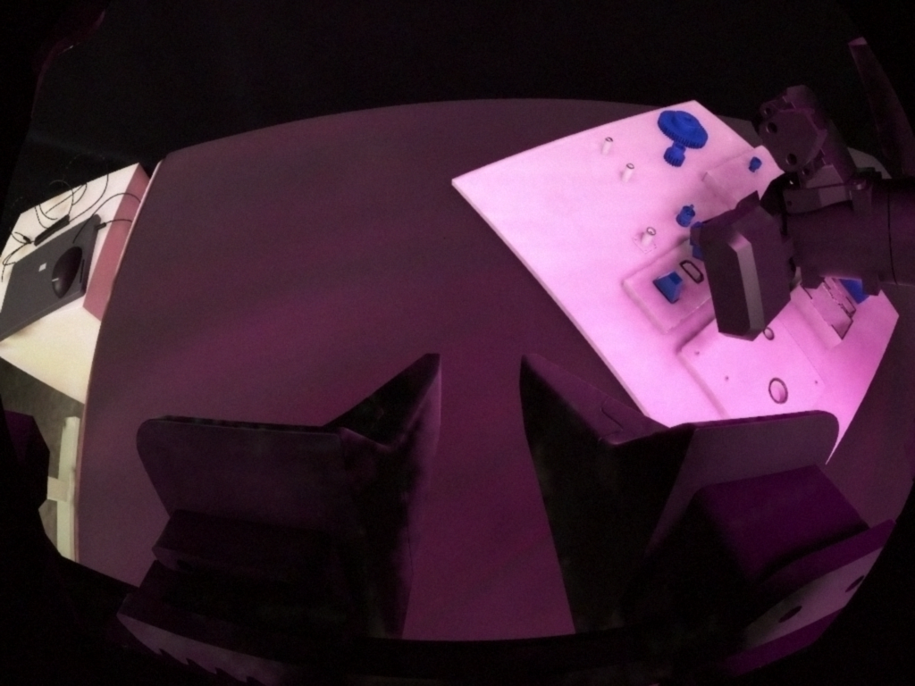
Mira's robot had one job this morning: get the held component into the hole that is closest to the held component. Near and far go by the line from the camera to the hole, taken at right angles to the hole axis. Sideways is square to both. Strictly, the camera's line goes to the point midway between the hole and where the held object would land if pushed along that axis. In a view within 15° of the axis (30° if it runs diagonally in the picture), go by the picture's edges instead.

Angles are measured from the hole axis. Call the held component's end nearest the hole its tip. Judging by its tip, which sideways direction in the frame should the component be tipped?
Left
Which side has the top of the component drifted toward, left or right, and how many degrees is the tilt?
Left, 26°
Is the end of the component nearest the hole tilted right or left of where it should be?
right
